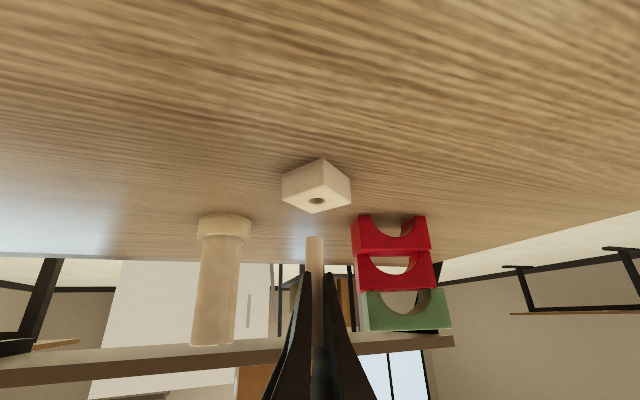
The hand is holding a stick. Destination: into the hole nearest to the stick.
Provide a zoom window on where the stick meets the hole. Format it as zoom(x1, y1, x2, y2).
zoom(260, 120, 430, 290)
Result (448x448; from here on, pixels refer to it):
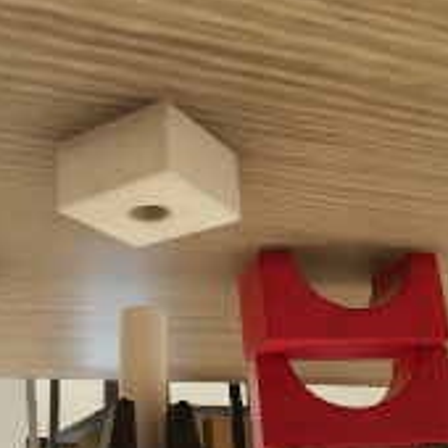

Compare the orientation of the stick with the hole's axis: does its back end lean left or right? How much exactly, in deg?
2 deg left

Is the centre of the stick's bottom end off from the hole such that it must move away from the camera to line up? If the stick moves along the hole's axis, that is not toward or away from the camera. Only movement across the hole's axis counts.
yes

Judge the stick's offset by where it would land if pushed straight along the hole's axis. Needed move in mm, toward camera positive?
-5.9 mm

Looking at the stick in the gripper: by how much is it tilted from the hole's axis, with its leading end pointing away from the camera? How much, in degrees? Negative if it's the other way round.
0
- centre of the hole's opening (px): [149, 215]
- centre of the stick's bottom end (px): [143, 311]
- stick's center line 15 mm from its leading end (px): [142, 389]
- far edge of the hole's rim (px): [149, 223]
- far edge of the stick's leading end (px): [143, 317]
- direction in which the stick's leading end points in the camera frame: [0.00, -0.92, 0.39]
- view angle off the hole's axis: 67 deg
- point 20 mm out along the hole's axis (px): [152, 305]
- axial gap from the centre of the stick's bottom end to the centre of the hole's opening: 22.7 mm
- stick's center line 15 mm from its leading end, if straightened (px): [145, 389]
